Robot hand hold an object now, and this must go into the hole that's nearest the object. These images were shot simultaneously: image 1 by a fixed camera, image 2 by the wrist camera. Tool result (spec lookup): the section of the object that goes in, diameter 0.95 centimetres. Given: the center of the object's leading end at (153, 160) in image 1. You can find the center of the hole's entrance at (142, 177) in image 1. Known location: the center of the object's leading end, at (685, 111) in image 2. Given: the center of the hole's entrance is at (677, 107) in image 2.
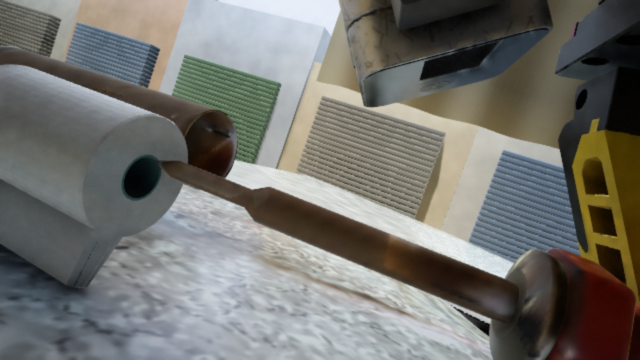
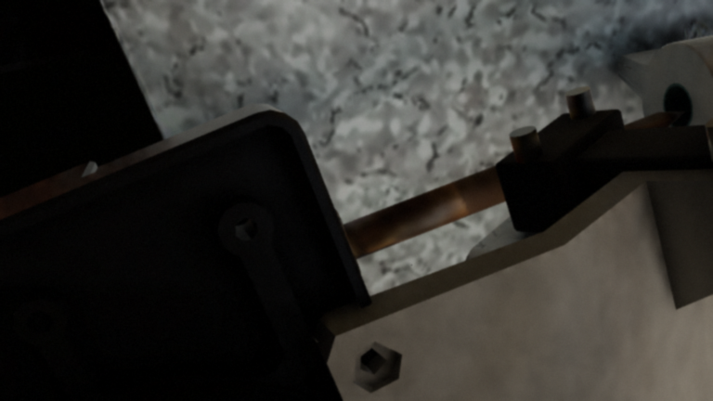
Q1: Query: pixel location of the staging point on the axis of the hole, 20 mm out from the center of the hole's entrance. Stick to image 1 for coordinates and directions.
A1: (201, 204)
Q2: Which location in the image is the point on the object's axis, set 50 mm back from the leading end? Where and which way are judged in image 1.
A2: (329, 231)
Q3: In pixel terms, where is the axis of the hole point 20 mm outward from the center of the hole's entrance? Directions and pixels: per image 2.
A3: (607, 120)
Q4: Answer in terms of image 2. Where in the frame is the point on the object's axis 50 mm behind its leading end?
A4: (507, 180)
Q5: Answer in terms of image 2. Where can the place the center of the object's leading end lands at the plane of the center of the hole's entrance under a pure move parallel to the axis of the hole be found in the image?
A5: (690, 110)
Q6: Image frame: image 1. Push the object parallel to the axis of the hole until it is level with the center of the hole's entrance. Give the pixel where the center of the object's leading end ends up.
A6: (149, 158)
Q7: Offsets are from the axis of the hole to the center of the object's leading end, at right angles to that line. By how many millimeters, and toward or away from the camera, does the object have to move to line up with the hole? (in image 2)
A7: 5 mm away from the camera.
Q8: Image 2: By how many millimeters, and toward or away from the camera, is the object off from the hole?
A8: 5 mm toward the camera.
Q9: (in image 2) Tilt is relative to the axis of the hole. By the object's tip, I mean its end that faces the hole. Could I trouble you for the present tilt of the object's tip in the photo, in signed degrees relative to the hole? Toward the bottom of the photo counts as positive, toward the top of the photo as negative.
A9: -10°
